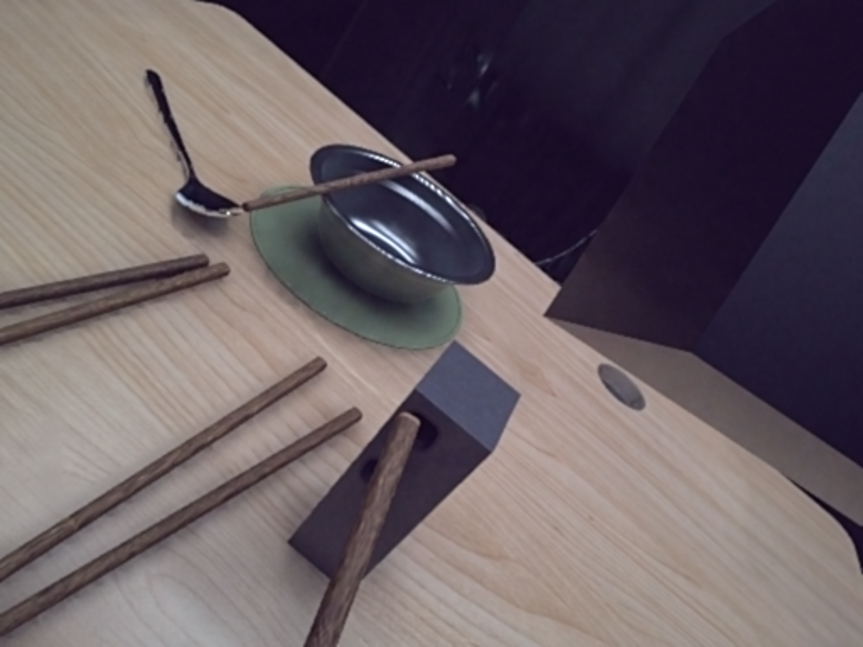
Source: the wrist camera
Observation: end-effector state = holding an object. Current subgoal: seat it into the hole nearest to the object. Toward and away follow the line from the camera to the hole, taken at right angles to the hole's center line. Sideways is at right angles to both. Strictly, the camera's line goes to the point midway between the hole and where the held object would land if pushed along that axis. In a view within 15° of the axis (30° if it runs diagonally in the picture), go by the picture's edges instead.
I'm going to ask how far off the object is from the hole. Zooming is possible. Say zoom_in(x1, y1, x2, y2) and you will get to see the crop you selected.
zoom_in(330, 330, 500, 500)
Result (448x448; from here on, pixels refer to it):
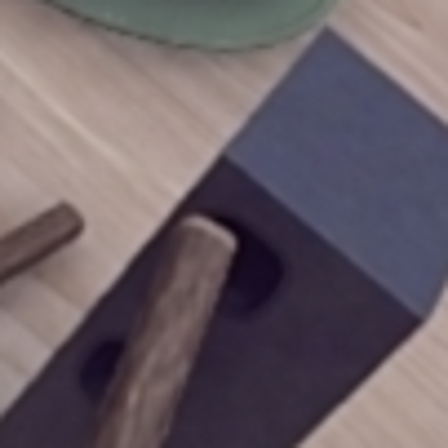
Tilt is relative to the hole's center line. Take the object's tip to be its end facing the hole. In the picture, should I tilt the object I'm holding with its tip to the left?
No
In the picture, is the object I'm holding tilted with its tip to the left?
Yes
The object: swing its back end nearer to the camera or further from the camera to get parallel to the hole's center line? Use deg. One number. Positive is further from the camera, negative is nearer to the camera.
-7.5
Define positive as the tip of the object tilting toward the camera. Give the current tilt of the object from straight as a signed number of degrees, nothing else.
7.5
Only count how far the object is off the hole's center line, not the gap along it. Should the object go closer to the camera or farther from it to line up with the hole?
Farther
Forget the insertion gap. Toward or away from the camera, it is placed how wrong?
Too much toward the camera
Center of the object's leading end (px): (203, 239)
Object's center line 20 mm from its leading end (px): (153, 366)
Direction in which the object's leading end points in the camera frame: [0.24, -0.57, 0.79]
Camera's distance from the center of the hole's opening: 20.3 cm
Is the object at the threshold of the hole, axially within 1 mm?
No
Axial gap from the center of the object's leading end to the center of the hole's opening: 5.8 mm
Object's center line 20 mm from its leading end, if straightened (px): (132, 332)
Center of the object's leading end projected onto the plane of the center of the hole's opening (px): (221, 215)
